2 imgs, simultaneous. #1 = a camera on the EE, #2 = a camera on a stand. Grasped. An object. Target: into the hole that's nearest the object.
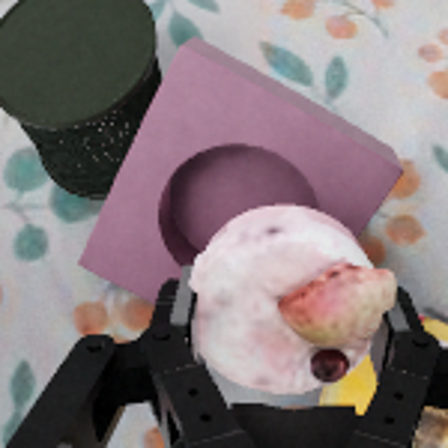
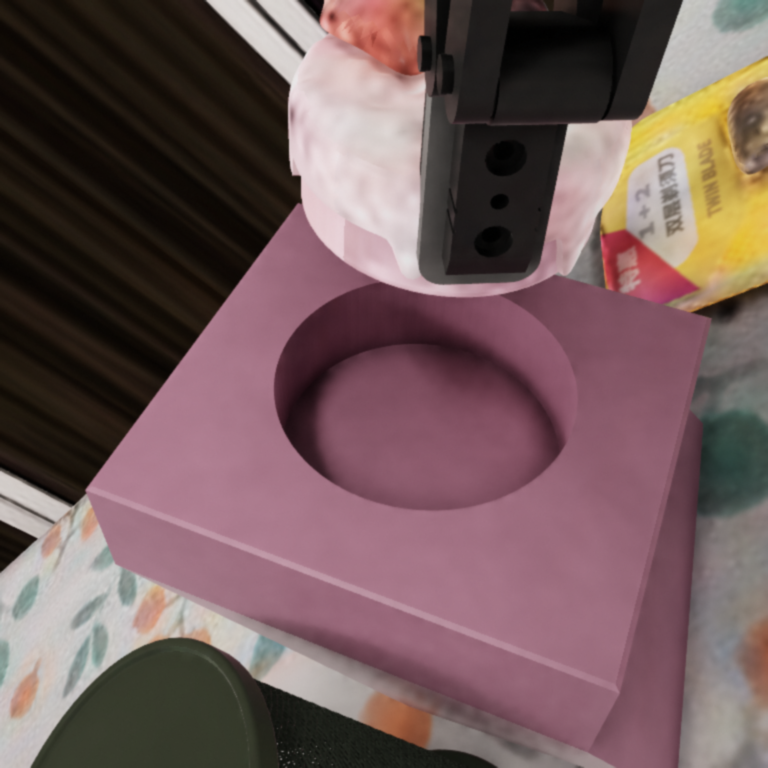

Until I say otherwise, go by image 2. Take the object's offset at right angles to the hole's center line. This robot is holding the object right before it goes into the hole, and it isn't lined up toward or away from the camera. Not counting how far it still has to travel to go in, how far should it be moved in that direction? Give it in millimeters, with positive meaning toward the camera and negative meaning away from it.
+20.7 mm

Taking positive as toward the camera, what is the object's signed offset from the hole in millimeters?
-20.7 mm

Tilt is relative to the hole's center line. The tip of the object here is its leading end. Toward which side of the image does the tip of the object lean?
Left

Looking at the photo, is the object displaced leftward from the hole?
No
